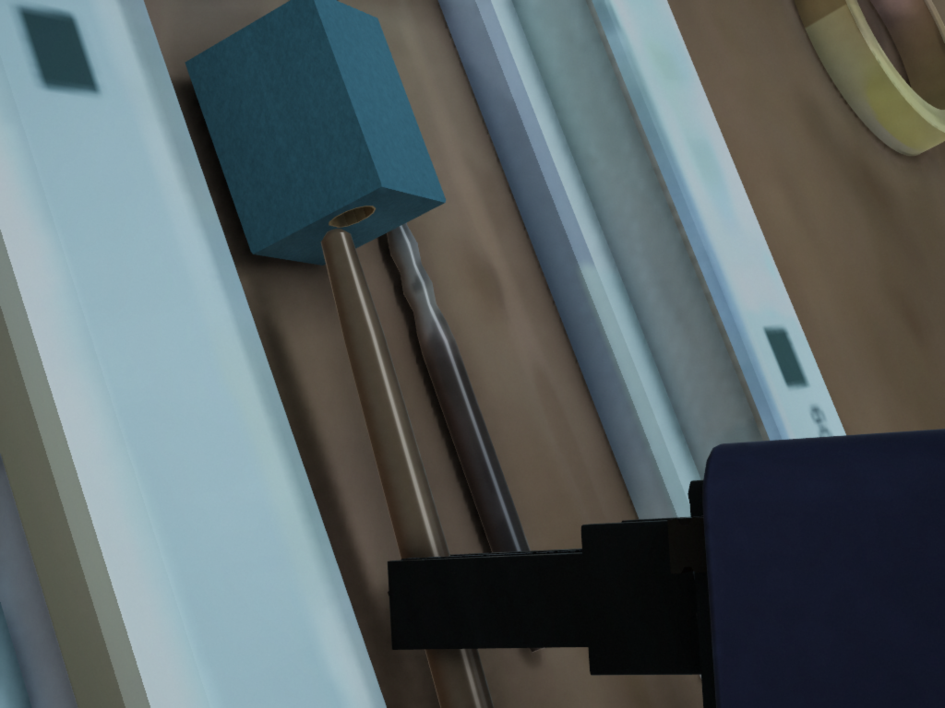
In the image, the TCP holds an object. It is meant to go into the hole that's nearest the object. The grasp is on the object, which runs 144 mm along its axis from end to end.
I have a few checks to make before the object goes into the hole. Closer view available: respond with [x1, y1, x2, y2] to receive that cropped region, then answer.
[210, 170, 470, 430]
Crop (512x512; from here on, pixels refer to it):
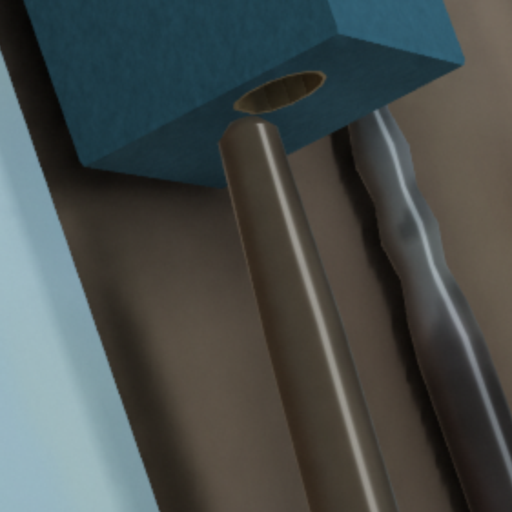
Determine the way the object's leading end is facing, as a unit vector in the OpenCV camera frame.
[-0.27, -0.95, 0.17]
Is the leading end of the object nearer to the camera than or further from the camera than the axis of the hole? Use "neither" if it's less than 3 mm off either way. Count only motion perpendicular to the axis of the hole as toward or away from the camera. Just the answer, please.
nearer
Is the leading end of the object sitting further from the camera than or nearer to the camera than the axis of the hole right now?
nearer
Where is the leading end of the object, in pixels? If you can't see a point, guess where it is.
(243, 120)
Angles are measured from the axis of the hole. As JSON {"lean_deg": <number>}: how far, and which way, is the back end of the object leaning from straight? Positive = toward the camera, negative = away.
{"lean_deg": -2}
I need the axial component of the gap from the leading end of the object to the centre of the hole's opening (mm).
4.0
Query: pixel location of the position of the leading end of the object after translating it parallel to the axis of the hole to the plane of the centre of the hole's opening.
(229, 83)
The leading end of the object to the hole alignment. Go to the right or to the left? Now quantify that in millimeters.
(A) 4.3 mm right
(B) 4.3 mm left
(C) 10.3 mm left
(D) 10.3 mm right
A
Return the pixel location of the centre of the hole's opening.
(280, 93)
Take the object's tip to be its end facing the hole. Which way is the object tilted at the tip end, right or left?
Right
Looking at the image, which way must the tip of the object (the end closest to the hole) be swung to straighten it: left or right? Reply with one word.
left
